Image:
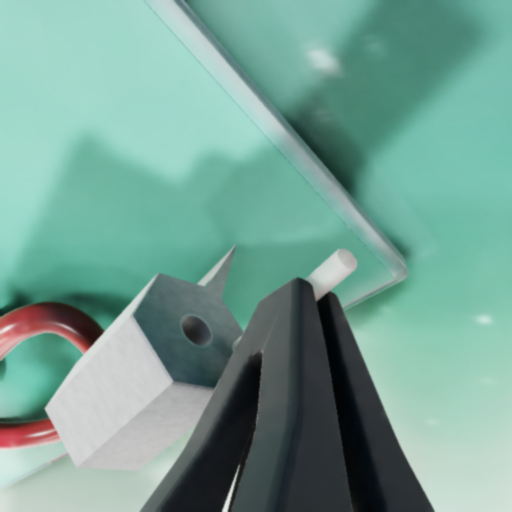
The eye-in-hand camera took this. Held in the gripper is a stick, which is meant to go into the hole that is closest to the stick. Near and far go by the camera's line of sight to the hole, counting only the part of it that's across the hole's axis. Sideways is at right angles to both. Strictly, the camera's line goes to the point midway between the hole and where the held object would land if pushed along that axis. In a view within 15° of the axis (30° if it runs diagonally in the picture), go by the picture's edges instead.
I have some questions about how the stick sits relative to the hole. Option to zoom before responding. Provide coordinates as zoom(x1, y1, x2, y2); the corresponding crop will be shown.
zoom(150, 300, 300, 450)
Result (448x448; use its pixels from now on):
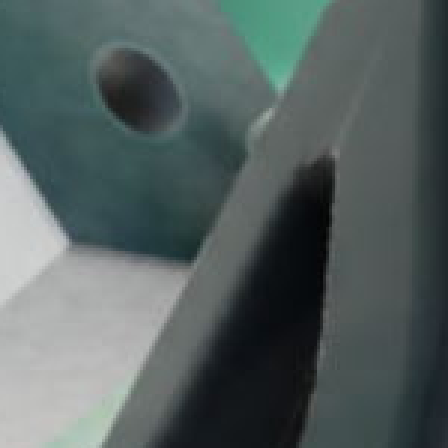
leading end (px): (270, 152)
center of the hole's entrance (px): (139, 91)
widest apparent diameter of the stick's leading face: 63 px
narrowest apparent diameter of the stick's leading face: 47 px
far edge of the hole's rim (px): (165, 70)
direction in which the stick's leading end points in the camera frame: [-0.53, 0.55, 0.64]
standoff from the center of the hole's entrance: 2.4 mm
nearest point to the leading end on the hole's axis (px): (158, 73)
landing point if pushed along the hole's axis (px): (251, 168)
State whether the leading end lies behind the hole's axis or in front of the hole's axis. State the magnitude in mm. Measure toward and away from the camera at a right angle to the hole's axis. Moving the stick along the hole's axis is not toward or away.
behind, 3.8 mm
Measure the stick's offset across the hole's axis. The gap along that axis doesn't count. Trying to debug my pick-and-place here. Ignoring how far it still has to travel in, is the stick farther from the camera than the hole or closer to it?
Farther
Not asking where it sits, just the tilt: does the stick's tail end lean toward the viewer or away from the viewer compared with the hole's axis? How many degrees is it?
toward, 9 degrees
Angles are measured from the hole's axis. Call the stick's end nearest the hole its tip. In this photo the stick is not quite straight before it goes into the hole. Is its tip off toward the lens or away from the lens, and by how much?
Away from the lens, 9°
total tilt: 9 degrees
